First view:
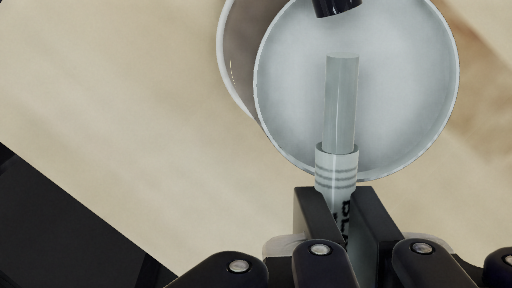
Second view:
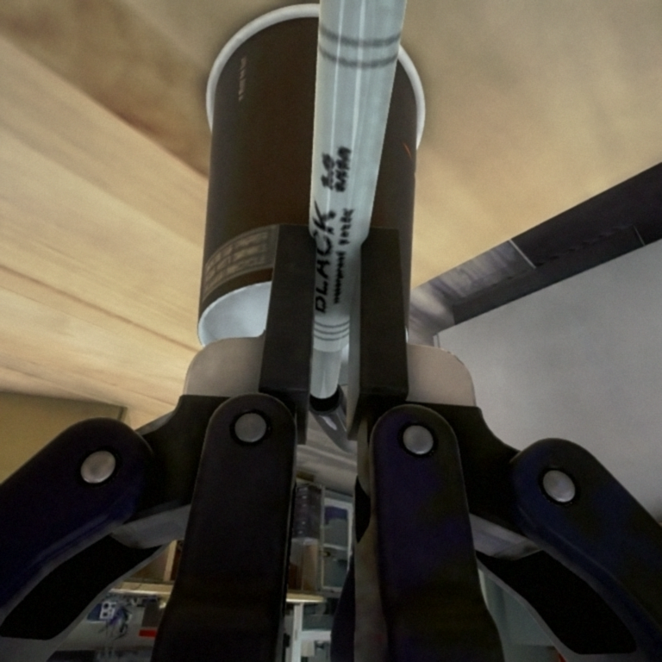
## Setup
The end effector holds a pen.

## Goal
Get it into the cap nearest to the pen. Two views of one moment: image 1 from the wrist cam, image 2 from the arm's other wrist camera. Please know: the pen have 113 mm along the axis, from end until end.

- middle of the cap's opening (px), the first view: (339, 10)
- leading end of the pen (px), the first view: (342, 54)
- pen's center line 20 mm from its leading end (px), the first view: (338, 125)
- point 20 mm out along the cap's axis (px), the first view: (359, 81)
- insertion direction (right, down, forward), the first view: [-0.32, -0.91, -0.28]
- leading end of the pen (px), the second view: (322, 385)
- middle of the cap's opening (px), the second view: (323, 396)
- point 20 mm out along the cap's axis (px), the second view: (304, 367)
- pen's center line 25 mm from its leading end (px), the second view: (327, 335)
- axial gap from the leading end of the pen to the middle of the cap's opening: 11.2 mm
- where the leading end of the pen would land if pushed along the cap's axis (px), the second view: (331, 400)
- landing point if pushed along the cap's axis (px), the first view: (331, 14)
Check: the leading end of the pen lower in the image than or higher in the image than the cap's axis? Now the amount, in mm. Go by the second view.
1.7 mm lower
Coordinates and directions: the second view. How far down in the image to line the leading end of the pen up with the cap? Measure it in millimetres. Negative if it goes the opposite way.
-1.7
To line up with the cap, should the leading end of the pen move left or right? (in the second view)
left
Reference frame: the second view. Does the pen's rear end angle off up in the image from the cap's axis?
yes
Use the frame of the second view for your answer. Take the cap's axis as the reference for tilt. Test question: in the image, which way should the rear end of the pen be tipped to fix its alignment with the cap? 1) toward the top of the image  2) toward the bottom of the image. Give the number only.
2
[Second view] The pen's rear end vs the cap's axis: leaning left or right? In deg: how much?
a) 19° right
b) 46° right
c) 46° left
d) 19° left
a
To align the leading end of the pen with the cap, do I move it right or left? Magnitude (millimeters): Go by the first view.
2.4 mm right
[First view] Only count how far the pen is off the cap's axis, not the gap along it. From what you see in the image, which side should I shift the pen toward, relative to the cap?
The right
